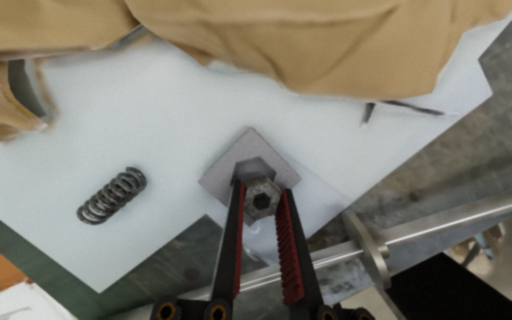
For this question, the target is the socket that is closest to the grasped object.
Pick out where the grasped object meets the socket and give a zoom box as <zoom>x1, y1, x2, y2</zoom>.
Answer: <zoom>210, 120, 350, 260</zoom>
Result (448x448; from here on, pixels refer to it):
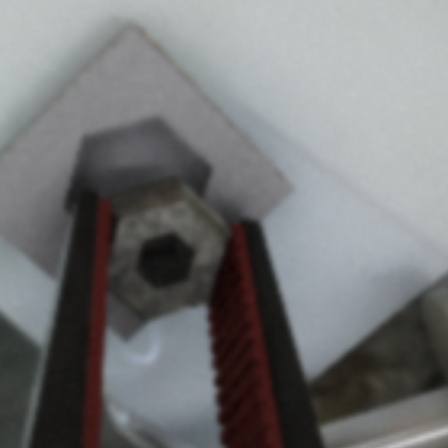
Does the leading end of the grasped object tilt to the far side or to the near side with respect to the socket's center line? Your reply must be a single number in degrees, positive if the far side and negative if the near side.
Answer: 1.9
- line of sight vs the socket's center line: 19.9°
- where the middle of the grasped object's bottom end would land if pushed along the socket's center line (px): (154, 231)
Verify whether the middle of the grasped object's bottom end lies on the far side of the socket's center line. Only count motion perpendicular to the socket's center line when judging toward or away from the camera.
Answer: yes
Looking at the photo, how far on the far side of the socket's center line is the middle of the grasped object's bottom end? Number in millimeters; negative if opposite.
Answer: 12
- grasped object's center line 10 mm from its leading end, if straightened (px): (157, 253)
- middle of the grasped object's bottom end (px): (155, 236)
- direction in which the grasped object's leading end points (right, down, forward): [-0.14, -0.20, 0.97]
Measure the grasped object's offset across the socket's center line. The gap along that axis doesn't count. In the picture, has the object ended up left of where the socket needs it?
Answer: No
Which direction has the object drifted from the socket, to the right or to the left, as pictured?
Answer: It has drifted to the right.
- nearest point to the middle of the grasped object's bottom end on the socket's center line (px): (138, 192)
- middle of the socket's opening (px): (137, 188)
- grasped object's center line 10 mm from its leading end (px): (161, 251)
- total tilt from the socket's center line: 6.0°
